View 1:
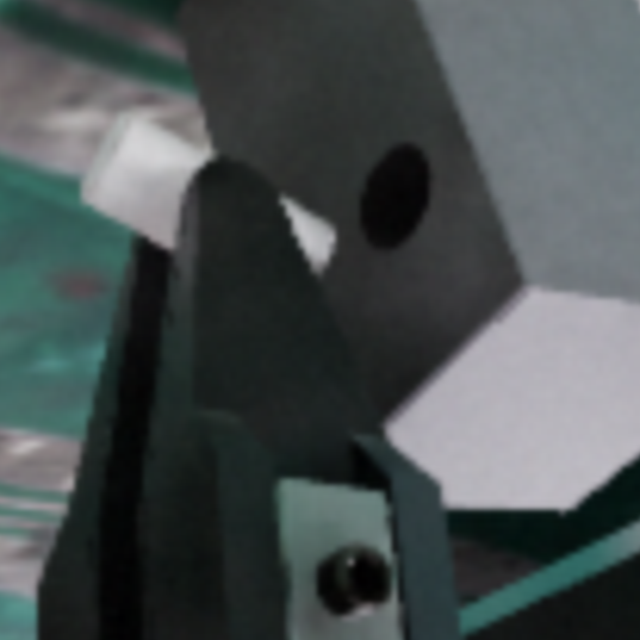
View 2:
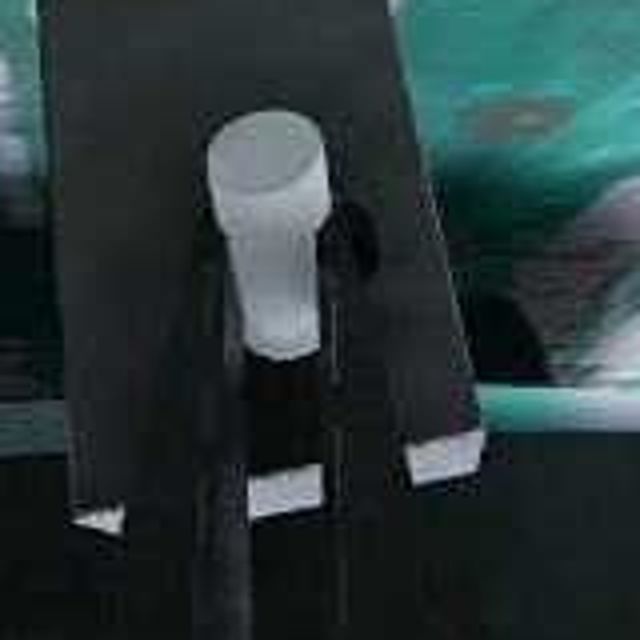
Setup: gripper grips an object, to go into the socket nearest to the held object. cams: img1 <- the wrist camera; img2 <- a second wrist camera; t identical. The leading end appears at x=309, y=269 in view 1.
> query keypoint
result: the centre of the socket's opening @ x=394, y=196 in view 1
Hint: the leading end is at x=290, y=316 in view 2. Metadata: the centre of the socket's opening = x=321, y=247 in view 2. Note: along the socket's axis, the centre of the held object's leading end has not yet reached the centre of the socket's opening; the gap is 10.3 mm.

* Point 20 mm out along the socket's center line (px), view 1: x=219, y=166
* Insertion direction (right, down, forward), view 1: [0.84, 0.12, 0.53]
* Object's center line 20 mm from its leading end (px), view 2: x=254, y=167
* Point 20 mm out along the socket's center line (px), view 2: x=305, y=193
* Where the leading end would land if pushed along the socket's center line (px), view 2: x=300, y=337
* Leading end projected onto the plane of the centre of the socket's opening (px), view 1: x=397, y=282
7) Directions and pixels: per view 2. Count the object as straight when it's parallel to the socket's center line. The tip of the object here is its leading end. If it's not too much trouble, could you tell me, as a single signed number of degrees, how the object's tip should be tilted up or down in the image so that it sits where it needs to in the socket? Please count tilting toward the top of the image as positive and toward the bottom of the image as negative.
+24°
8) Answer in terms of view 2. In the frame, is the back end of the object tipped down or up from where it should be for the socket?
up
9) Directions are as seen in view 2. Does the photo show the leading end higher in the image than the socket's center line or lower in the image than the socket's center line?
Lower
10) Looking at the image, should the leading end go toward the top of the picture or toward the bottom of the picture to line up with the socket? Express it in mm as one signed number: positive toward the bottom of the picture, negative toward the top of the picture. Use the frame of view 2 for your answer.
-8.3
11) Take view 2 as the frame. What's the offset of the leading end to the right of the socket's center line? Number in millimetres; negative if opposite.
-2.0
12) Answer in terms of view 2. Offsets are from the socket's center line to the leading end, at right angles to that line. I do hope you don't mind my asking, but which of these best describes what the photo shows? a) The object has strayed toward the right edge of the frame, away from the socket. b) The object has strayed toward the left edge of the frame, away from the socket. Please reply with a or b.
b
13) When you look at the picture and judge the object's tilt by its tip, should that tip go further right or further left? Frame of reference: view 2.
The tip should go further left.
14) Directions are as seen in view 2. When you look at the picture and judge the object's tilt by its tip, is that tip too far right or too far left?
The tip is too far right.
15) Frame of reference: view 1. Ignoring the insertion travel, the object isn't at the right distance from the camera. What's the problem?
It's too close to the camera.
